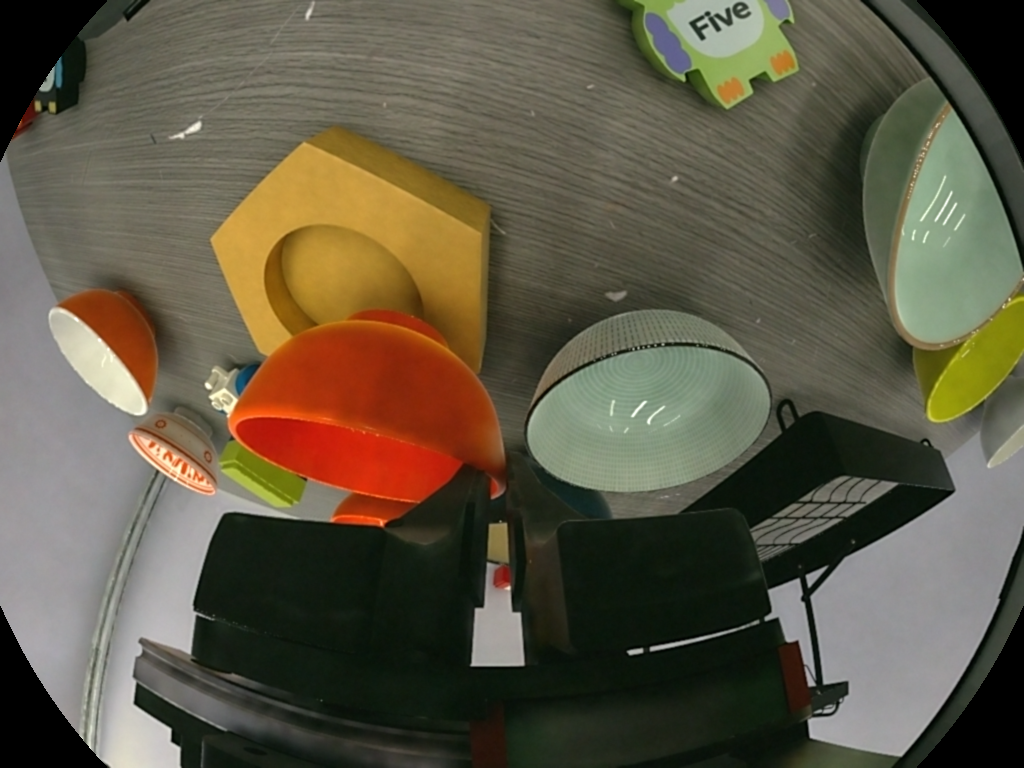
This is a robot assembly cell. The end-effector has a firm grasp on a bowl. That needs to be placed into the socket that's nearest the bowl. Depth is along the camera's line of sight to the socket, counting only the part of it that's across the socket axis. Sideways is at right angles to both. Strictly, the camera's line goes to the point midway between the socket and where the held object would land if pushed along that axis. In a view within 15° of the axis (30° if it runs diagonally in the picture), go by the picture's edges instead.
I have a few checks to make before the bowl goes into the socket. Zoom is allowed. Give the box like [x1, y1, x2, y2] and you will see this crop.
[220, 110, 660, 550]
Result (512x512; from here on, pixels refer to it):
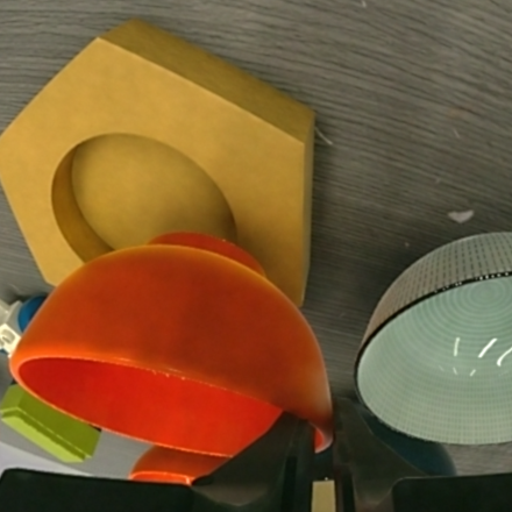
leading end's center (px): [202, 271]
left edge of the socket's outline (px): [52, 181]
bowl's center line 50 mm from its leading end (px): [172, 395]
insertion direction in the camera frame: [0.08, -0.75, 0.65]
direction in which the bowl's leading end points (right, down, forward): [0.07, -0.88, 0.47]
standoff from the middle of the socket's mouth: 5.4 mm
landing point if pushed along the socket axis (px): [206, 262]
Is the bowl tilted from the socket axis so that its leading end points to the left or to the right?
left
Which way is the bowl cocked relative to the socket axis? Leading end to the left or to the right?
left
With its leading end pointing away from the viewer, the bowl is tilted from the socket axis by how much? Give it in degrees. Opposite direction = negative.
-10
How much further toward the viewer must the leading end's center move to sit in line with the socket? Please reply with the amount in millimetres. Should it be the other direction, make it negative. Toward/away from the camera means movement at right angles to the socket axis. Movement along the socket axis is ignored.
0.4
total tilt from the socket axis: 13 degrees
